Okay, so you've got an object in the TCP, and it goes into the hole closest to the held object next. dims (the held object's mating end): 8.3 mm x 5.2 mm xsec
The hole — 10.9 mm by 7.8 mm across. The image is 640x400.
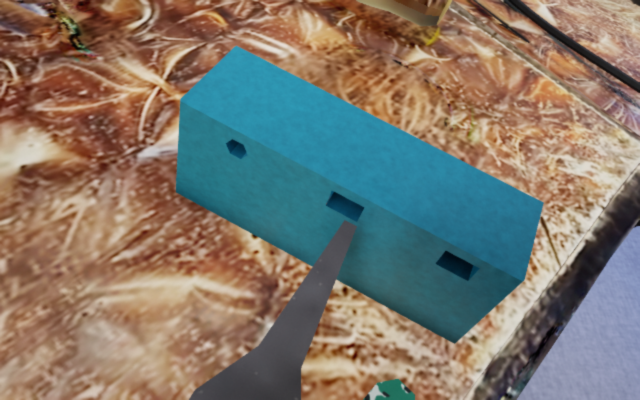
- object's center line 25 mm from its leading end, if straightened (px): (311, 294)
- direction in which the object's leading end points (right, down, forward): [0.37, -0.61, 0.70]

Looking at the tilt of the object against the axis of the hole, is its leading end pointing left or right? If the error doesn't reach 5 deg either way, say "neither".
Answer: neither
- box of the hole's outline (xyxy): [325, 190, 364, 222]
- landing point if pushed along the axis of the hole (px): (357, 212)
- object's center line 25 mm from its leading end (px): (315, 290)
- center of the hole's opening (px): (344, 206)

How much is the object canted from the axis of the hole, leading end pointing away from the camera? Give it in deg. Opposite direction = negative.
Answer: 6

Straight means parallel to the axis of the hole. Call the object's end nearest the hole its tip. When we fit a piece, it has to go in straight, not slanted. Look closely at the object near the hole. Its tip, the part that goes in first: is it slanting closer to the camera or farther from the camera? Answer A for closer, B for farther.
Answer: B

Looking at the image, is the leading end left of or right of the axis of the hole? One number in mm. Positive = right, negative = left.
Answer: 4.2

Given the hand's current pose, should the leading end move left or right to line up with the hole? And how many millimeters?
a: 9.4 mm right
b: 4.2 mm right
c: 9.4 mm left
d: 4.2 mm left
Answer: d

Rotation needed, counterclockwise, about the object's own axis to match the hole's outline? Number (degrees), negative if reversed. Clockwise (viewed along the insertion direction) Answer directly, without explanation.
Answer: -1
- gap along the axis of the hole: 7.0 mm
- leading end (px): (348, 228)
